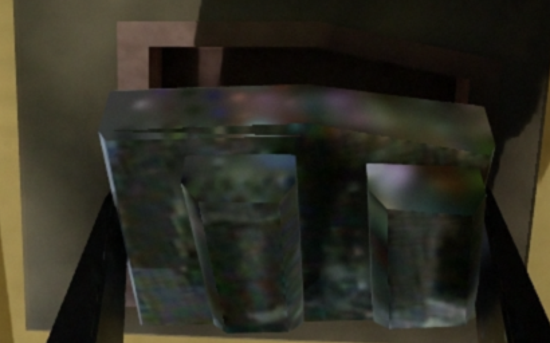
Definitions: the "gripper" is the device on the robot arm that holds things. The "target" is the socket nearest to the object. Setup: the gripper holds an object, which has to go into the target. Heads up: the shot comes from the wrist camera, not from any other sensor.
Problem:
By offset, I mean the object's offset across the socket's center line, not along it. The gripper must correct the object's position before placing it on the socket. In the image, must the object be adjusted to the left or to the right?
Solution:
To the right
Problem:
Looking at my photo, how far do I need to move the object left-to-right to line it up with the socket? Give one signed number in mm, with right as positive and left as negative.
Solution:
+0.7 mm
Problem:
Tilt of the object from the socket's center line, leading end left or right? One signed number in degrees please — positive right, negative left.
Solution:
-1
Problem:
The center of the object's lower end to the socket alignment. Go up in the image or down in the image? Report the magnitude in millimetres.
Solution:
0.0 mm
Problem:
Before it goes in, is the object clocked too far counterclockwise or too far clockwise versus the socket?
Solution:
counterclockwise
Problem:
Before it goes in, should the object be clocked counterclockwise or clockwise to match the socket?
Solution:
clockwise
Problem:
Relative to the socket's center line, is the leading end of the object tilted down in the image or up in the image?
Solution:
up
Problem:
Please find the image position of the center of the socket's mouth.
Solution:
[304, 172]
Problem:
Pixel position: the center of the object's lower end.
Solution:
[299, 189]
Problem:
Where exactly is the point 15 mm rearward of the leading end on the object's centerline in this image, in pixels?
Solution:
[300, 260]
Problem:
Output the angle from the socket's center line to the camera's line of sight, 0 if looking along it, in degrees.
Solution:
15 degrees
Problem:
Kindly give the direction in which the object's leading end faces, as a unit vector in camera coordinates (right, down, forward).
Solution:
[-0.03, -0.66, 0.75]
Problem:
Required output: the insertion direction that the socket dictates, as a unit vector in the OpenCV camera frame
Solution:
[-0.01, -0.23, 0.97]
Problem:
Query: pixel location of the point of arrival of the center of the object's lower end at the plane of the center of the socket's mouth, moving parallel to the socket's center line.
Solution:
[300, 172]
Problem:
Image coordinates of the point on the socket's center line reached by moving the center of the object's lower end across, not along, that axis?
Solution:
[304, 189]
